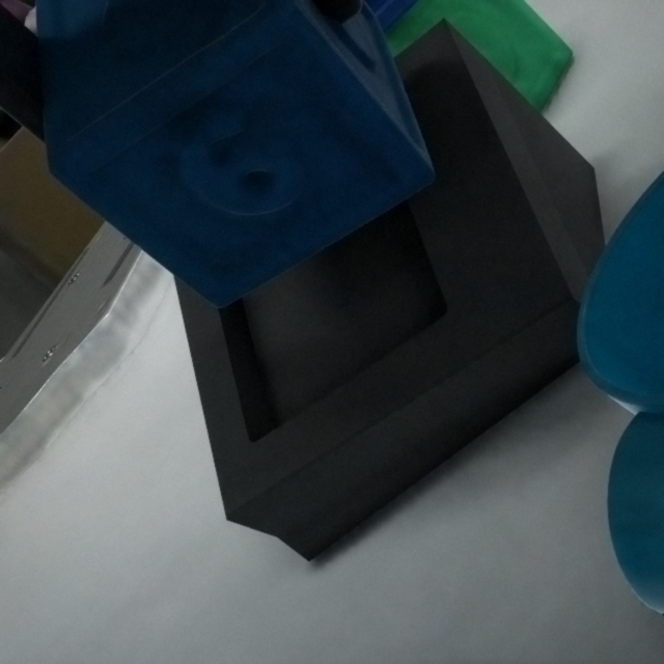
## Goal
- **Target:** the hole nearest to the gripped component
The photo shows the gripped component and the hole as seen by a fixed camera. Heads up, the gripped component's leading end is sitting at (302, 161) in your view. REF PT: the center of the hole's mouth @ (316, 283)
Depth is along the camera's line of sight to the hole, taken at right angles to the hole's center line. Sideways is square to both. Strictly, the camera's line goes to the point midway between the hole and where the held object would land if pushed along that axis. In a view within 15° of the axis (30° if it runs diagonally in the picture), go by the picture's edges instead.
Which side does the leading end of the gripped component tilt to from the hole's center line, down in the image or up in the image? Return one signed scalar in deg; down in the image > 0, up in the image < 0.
8

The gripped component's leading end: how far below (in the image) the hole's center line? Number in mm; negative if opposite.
-21.1

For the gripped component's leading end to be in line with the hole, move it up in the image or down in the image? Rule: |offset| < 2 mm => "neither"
down

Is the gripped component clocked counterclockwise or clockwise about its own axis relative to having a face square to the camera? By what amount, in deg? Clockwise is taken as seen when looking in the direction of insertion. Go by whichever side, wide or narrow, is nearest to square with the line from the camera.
clockwise, 20°

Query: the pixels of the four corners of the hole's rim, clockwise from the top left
(205, 259), (379, 127), (450, 312), (250, 445)

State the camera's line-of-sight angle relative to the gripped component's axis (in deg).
50°

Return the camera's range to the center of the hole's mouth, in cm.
27.7 cm

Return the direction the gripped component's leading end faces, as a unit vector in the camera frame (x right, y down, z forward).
[0.52, 0.45, 0.72]

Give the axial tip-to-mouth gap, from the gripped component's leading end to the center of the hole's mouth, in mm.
19.2 mm

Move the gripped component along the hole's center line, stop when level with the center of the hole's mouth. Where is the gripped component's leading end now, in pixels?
(354, 198)

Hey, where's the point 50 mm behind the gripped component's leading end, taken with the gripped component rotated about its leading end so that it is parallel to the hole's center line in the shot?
(136, 45)

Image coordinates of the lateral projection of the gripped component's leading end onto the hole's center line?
(261, 250)
